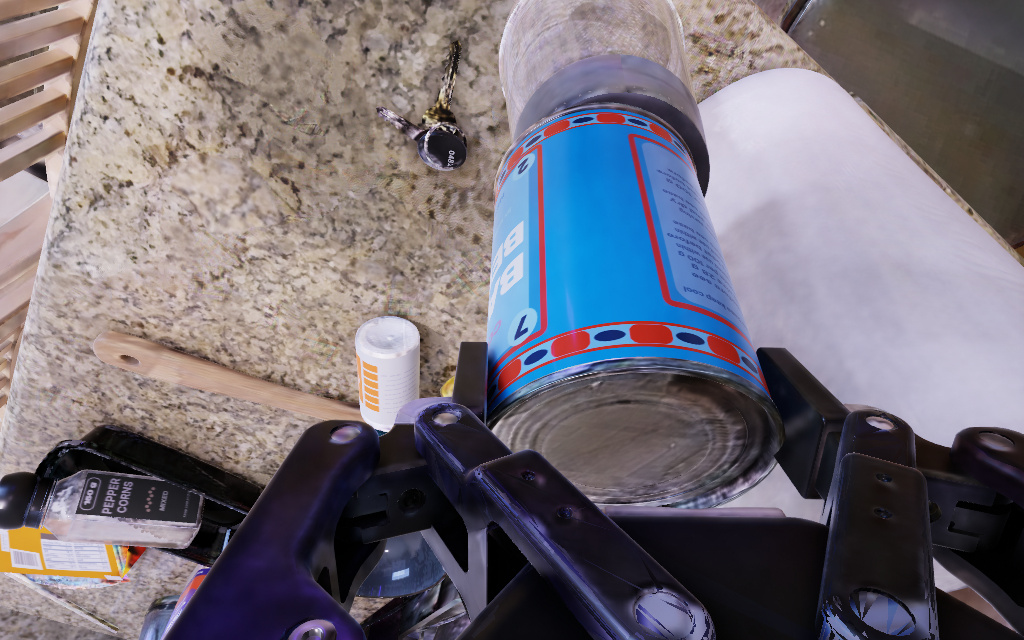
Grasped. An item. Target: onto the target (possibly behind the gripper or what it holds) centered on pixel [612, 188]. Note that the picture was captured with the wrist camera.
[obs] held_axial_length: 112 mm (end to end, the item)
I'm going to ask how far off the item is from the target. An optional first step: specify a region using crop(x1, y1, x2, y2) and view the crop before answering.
crop(350, 0, 950, 600)
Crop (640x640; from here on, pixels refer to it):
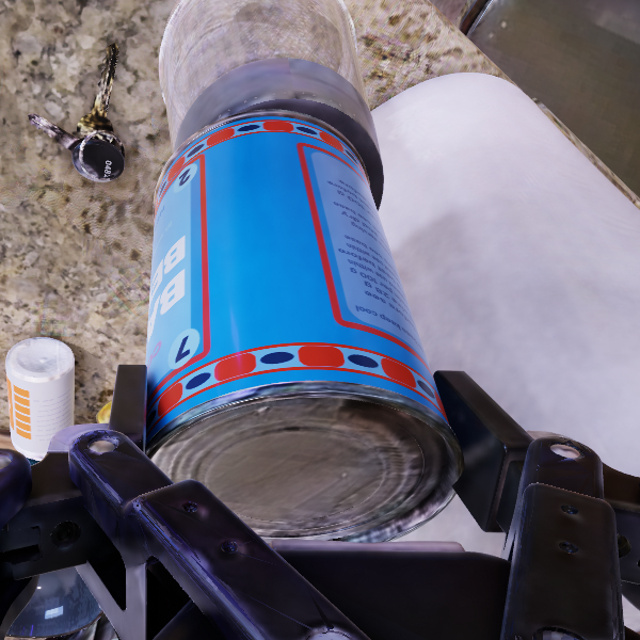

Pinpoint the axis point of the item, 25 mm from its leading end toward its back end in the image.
(265, 254)

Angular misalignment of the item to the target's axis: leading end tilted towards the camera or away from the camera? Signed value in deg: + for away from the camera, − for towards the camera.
-6.2

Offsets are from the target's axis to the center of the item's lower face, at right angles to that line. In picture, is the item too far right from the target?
No

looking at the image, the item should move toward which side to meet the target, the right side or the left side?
the right side

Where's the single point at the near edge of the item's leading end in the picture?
(242, 111)

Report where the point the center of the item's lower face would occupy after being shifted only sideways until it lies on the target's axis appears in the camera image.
(281, 207)

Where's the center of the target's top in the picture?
(280, 200)

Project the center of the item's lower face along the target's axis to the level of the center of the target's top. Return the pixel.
(258, 202)

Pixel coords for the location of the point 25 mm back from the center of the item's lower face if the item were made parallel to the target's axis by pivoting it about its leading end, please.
(264, 248)

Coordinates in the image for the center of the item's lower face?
(259, 209)

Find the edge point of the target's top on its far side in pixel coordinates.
(292, 281)

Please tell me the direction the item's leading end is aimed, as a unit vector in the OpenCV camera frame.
[0.02, -0.73, 0.68]
